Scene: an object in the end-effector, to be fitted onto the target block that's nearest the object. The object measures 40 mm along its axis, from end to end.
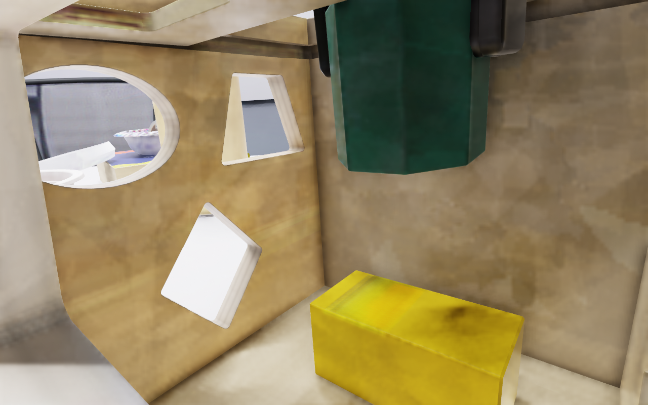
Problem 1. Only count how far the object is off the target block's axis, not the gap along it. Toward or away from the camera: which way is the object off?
Away from the camera
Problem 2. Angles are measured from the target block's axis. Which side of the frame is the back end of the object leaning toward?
Left
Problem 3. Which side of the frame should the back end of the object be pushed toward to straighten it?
Right
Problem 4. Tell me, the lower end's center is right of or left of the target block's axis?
Left
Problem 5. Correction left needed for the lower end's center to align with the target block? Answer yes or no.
No
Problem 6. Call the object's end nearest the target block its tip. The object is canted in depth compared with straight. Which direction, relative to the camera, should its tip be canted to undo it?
Toward the camera
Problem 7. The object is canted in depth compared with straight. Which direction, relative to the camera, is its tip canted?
Away from the camera
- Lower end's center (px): [407, 156]
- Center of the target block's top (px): [409, 309]
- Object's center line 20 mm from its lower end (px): [404, 81]
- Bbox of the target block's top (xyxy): [307, 268, 526, 377]
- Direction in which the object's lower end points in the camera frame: [0.12, 0.94, 0.33]
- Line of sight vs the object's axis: 77.2 degrees
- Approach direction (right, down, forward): [0.06, 0.96, 0.27]
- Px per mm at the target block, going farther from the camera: 1.8
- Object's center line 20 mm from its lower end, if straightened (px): [407, 81]
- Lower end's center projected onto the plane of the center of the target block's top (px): [407, 305]
